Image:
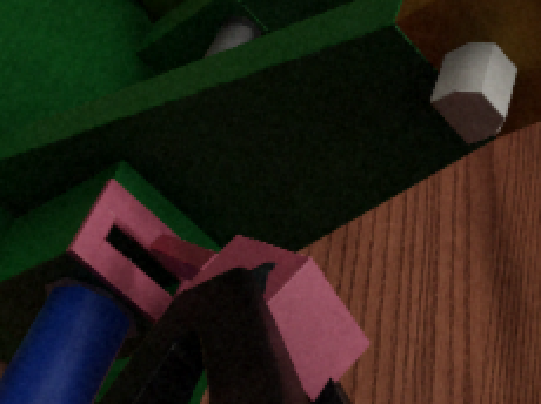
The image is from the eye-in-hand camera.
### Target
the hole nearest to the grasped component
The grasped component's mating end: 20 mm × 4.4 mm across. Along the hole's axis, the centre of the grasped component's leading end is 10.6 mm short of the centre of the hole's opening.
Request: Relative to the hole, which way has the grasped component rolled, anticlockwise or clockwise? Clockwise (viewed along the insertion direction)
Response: Clockwise

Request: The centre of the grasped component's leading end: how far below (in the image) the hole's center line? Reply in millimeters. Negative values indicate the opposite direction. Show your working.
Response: Leading end at [178, 274], hole at [147, 260]
Gap along the axis ≈ 10.6 mm
Pushed straight in, it lands at [147, 285]
Its miss has a component of 23.6 px toward the bottom of the picture
Scale that way ≈ 4.79 px/mm
Offset = 23.6 / 4.79 = 4.9 mm
=> 4.9

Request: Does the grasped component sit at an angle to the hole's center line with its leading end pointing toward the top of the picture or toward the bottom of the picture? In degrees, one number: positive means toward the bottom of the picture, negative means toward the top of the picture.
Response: -20

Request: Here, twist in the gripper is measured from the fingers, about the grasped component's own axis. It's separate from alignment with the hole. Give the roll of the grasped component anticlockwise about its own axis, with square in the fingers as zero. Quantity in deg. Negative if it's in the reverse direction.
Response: -7

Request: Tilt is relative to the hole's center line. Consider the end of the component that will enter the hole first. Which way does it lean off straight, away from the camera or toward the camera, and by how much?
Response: Away from the camera, 18°

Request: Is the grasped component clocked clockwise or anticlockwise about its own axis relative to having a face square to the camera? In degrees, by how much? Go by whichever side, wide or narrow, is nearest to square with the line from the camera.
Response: 25° clockwise

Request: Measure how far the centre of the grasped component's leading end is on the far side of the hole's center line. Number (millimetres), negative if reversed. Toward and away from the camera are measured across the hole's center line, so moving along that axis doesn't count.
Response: -2.4

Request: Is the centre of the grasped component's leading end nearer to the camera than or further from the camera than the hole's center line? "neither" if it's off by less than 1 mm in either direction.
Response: Nearer
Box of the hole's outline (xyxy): [106, 219, 187, 300]
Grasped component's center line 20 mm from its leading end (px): [230, 296]
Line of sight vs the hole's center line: 39°
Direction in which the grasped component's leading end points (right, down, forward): [-0.46, -0.12, 0.88]
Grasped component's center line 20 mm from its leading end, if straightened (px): [245, 249]
